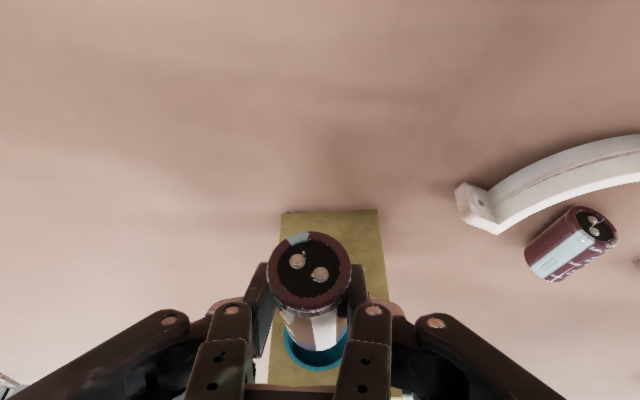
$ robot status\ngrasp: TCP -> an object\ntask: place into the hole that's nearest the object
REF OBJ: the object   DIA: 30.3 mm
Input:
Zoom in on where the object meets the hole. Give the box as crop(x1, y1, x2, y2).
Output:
crop(200, 190, 410, 400)
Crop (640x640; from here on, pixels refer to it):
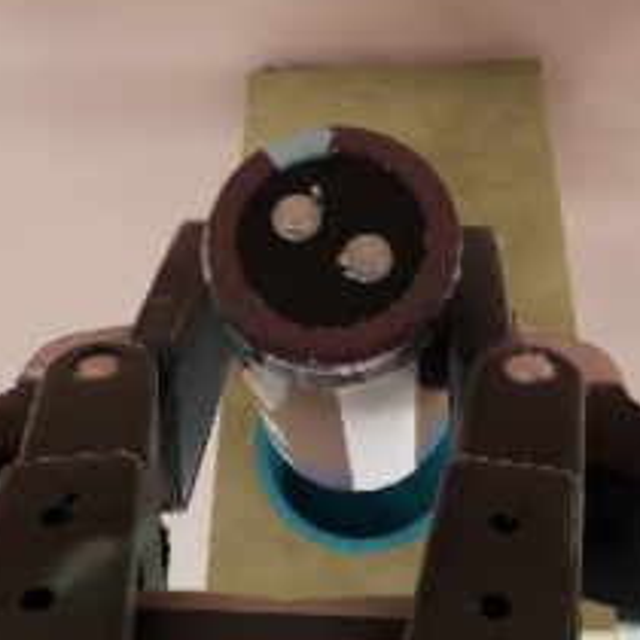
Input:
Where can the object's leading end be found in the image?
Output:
x=356, y=393
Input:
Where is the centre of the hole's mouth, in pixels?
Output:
x=363, y=435
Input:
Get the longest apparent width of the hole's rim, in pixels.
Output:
199 px
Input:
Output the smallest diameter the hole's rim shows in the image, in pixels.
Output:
192 px
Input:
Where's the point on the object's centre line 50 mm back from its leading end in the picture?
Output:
x=336, y=269
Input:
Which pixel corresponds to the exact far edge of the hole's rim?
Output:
x=343, y=345
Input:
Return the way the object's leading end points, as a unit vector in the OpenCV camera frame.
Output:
[0.04, 0.57, 0.82]
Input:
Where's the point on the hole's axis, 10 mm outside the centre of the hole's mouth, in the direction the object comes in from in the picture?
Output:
x=358, y=412
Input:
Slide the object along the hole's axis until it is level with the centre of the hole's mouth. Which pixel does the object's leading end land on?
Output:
x=363, y=423
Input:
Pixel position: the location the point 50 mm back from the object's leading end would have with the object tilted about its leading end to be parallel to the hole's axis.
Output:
x=322, y=237
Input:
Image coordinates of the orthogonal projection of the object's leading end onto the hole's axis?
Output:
x=356, y=405
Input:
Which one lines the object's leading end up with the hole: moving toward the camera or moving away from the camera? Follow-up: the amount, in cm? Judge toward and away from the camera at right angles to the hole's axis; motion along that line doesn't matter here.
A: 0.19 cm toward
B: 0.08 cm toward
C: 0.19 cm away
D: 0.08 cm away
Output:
A
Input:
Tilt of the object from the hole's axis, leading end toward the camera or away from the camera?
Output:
away
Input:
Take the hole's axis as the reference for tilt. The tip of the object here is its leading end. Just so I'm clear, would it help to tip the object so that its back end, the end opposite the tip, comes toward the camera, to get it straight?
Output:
No
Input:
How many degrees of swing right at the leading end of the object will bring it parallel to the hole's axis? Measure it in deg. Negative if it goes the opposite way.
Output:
+1
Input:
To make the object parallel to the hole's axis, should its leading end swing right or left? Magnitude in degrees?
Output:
right, 1 degree
